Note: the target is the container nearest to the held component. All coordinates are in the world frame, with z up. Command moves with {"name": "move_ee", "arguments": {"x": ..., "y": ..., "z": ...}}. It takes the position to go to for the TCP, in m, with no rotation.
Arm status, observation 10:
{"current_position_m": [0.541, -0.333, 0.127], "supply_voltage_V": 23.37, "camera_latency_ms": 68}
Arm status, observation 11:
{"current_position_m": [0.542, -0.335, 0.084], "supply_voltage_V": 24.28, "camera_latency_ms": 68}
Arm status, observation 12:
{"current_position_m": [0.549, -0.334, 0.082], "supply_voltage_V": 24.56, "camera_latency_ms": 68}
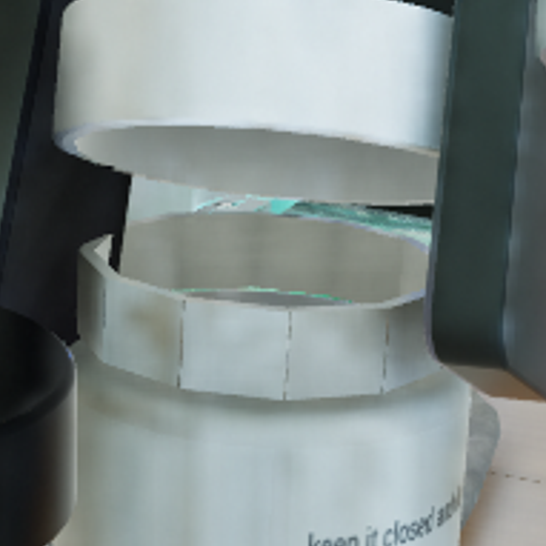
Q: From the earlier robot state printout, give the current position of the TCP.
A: [0.549, -0.334, 0.082]
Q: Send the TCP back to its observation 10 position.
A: {"name": "move_ee", "arguments": {"x": 0.541, "y": -0.333, "z": 0.127}}
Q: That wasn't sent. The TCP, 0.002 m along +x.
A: {"name": "move_ee", "arguments": {"x": 0.551, "y": -0.334, "z": 0.082}}
